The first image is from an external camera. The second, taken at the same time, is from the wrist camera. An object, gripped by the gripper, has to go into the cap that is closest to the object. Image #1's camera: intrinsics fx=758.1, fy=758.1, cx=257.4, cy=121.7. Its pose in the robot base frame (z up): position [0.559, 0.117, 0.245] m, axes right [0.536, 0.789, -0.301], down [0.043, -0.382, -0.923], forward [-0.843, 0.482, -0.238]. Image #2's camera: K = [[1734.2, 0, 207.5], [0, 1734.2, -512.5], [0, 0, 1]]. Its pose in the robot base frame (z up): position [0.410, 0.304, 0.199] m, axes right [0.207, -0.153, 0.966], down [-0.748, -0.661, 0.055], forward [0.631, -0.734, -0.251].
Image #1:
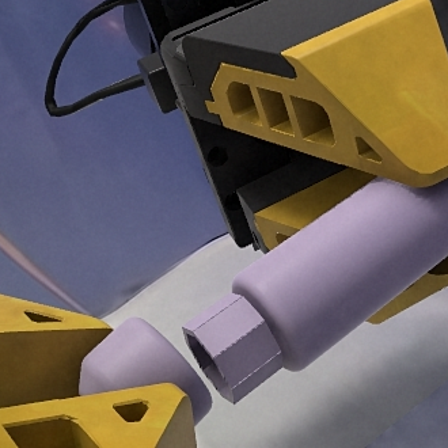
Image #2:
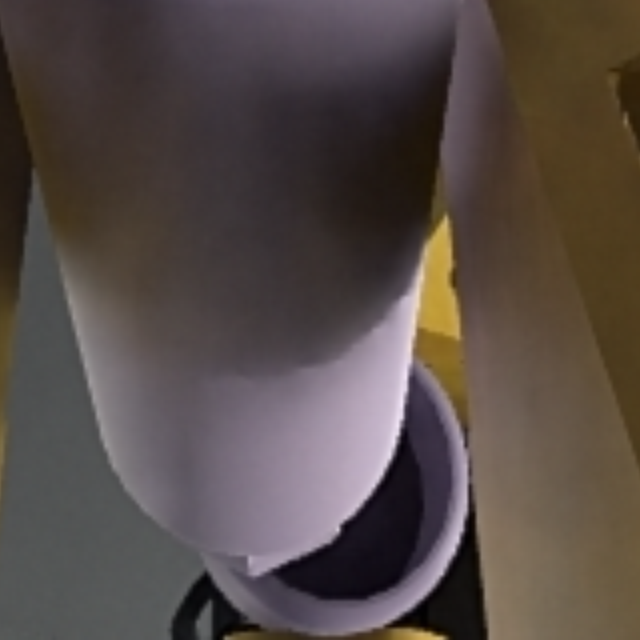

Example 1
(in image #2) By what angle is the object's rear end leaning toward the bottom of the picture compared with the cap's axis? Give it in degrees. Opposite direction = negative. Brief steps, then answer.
Leading end at (252, 448)
50 mm back along its center line: (238, 168)
If it were straight, that would be at (357, 262)
The difference has a component of 93.5 px toward the top of the picture
At about 19.22 px/mm, that's 93.5 / 19.22 = 4.9 mm
Its rear end leans asin(4.9 / 50) = 6° that way, so its leading end points toward the bottom of the picture
Final answer: -6
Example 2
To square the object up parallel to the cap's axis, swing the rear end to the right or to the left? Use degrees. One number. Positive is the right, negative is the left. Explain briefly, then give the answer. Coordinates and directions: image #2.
Leading end at (252, 448)
50 mm back along its center line: (238, 168)
If it were straight, that would be at (357, 262)
The difference has a component of 114.1 px to the left
At about 18.32 px/mm, that's 114.1 / 18.32 = 6.2 mm
Its rear end leans asin(6.2 / 50) = 7° that way, so its leading end points to the right
Final answer: +7
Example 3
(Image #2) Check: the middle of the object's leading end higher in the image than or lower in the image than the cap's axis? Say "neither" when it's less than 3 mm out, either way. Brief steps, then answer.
Leading end at (252, 448), cap at (335, 462)
Gap along the axis ≈ 4.3 mm
Pushed straight in, it lands at (246, 459)
Its miss has a component of 1.8 px toward the top of the picture
Scale that way ≈ 14.57 px/mm
Offset = 1.8 / 14.57 = 0.1 mm
Final answer: neither
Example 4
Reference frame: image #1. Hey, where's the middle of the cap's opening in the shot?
(173, 358)
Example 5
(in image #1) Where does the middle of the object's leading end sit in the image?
(207, 365)
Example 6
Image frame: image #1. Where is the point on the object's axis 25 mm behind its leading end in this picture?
(311, 288)
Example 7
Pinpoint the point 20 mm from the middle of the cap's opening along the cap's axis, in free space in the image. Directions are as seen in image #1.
(252, 281)
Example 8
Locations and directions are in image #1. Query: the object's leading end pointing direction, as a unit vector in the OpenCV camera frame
[-0.79, 0.47, -0.39]
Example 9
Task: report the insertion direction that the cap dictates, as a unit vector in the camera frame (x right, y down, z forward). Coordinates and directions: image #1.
[-0.69, 0.60, -0.41]
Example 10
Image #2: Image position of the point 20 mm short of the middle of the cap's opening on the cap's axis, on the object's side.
(379, 407)
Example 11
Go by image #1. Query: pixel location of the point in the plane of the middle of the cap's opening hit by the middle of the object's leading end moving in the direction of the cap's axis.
(190, 382)
